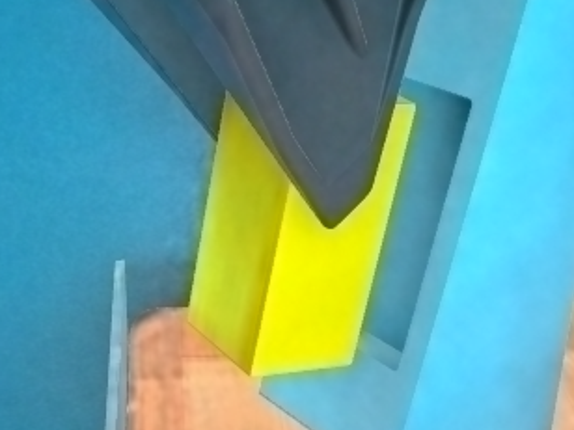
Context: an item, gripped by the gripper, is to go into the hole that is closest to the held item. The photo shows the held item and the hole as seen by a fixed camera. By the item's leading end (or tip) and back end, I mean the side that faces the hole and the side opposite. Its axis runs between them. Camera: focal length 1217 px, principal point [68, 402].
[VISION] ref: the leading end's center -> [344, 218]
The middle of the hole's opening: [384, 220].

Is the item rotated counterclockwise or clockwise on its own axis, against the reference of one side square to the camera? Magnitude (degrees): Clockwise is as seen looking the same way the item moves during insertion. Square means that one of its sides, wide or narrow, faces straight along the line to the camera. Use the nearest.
23.0° clockwise
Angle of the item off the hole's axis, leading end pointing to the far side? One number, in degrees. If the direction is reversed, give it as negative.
-4.3
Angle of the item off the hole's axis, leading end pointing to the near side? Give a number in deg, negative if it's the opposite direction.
4.3
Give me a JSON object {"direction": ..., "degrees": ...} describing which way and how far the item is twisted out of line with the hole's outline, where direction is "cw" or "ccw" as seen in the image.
{"direction": "cw", "degrees": 2.4}
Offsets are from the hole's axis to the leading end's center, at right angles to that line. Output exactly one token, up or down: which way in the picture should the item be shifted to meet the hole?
down
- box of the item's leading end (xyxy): [282, 66, 419, 366]
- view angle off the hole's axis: 46.0°
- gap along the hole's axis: 12.4 mm
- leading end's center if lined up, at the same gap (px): [343, 221]
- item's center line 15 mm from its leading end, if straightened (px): [292, 219]
